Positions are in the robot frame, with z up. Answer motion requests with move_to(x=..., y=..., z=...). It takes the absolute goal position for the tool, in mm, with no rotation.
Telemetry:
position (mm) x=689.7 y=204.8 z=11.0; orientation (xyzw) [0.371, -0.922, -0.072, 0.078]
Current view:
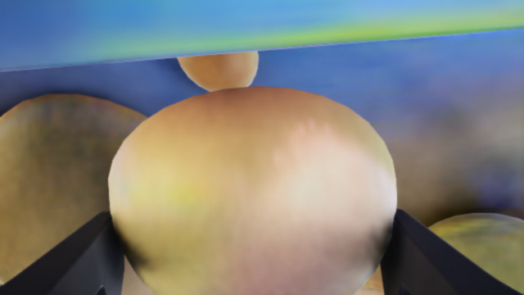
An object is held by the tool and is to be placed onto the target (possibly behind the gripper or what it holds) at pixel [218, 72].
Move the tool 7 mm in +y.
move_to(x=689.7, y=211.8, z=11.0)
